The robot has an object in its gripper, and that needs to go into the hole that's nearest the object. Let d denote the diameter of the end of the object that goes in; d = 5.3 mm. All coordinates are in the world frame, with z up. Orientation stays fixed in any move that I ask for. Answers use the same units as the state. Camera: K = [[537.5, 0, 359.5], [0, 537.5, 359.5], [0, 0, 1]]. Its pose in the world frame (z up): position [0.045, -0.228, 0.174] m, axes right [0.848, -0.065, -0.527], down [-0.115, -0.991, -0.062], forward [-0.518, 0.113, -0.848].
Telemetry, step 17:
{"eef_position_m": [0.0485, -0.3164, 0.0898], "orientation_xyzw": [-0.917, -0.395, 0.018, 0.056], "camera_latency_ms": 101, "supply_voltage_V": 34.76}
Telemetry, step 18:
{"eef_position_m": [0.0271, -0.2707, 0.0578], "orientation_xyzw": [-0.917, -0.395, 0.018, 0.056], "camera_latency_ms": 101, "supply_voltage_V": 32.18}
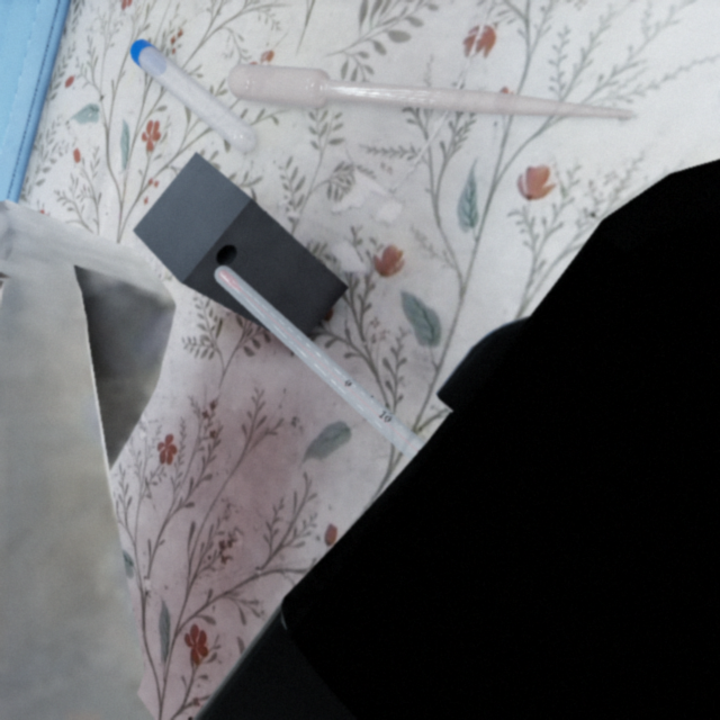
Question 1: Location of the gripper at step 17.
[0.0485, -0.3164, 0.0898]
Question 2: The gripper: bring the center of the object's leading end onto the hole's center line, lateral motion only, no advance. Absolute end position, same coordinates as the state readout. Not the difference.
[0.0298, -0.2680, 0.0546]
